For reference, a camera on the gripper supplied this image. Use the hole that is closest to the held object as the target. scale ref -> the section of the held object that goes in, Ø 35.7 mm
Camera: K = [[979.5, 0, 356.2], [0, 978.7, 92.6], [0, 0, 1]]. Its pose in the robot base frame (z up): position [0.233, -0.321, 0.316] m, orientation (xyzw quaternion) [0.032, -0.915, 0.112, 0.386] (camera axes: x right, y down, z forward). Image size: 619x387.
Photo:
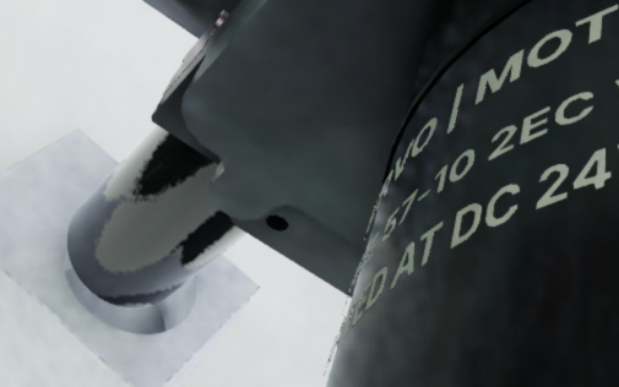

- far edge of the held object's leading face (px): [156, 205]
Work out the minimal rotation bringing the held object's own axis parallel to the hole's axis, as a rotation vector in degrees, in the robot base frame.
[15, -1, -3]
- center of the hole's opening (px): [132, 274]
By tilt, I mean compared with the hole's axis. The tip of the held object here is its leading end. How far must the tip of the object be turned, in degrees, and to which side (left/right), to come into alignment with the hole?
9 degrees, right
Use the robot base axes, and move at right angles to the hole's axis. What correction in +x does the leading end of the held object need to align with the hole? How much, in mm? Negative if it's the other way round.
-3.4
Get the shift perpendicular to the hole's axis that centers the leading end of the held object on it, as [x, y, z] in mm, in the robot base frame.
[-3.4, 3.3, 2.6]
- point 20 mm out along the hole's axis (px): [160, 231]
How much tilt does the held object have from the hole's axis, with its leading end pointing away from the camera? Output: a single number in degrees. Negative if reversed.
13
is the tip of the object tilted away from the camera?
yes
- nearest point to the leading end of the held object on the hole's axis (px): [141, 261]
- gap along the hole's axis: 6.5 mm
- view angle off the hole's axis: 43 degrees
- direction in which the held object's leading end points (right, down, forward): [-0.56, 0.48, 0.68]
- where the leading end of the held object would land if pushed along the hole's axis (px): [117, 263]
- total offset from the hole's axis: 5.4 mm
